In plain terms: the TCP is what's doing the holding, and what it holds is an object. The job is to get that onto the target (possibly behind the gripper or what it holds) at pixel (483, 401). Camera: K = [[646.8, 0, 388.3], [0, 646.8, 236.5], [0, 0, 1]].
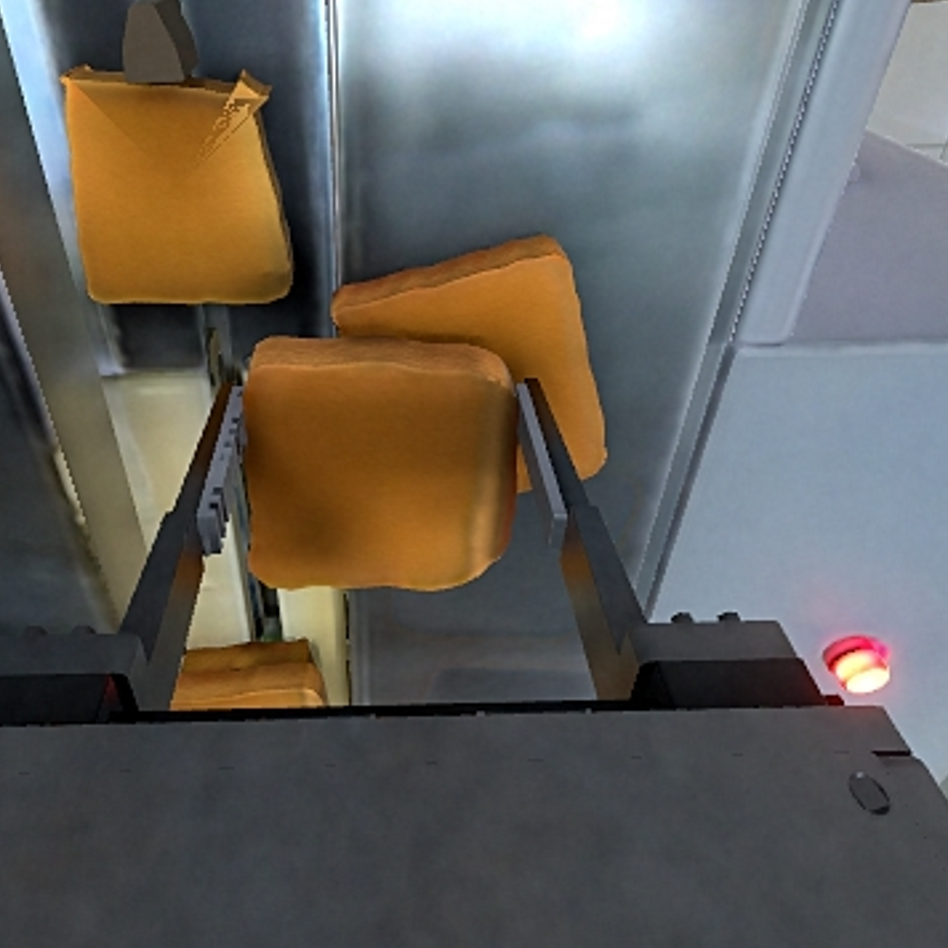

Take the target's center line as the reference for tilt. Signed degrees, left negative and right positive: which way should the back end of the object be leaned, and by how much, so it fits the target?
+2°

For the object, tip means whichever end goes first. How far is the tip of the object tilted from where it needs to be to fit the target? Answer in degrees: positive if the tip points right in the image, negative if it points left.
+2°

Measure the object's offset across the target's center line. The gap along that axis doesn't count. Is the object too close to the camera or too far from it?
Too far

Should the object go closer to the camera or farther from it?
Closer

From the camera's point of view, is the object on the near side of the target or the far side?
The far side.

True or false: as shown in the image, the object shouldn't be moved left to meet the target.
True

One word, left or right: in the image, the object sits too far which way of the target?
left
